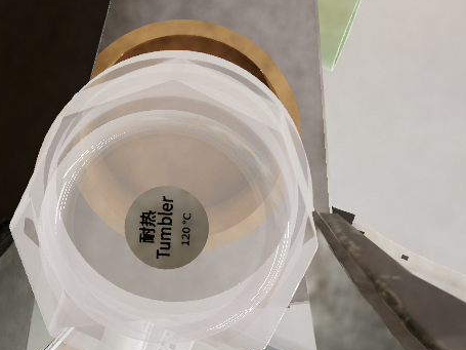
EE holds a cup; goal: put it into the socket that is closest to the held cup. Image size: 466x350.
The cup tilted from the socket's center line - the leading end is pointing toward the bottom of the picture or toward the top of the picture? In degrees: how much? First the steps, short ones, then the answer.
Leading end at (176, 184)
50 mm back along its center line: (169, 214)
If it were straight, that would be at (168, 245)
The difference has a component of 30.3 px toward the top of the picture
At about 5.28 px/mm, that's 30.3 / 5.28 = 5.7 mm
Its rear end leans asin(5.7 / 50) = 7° that way, so its leading end points toward the bottom of the picture
Answer: down, 7°
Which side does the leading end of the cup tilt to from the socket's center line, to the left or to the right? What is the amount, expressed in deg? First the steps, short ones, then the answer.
Leading end at (176, 184)
50 mm back along its center line: (169, 214)
If it were straight, that would be at (168, 245)
The difference has a component of 1.3 px to the right
At about 5.48 px/mm, that's 1.3 / 5.48 = 0.2 mm
Its rear end leans asin(0.2 / 50) = 0° that way
Answer: 0°
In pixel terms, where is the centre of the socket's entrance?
(183, 139)
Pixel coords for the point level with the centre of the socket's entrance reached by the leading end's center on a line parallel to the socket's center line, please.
(181, 141)
